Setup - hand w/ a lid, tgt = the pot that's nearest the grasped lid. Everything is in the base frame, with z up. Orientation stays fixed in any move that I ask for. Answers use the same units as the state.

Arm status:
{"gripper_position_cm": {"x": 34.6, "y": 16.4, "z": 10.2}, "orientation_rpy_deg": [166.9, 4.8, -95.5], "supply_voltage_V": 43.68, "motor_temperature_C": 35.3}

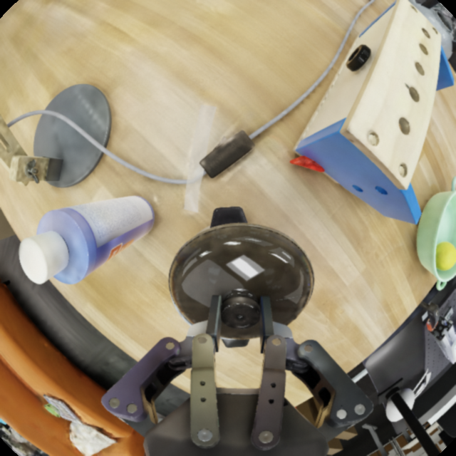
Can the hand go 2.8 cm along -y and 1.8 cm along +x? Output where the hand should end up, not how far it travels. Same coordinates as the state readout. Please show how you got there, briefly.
Now at {"x": 34.6, "y": 16.4, "z": 10.2}
Move by {"x": 1.8, "y": -2.8, "z": 0.0}
x: 34.6 + 1.8 = 36.4
y: 16.4 - 2.8 = 13.6
z: 10.2 + 0.0 = 10.2
Answer: {"x": 36.4, "y": 13.6, "z": 10.2}
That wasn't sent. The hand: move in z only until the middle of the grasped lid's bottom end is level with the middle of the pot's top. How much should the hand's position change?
{"x": 0.0, "y": 0.0, "z": -2.0}
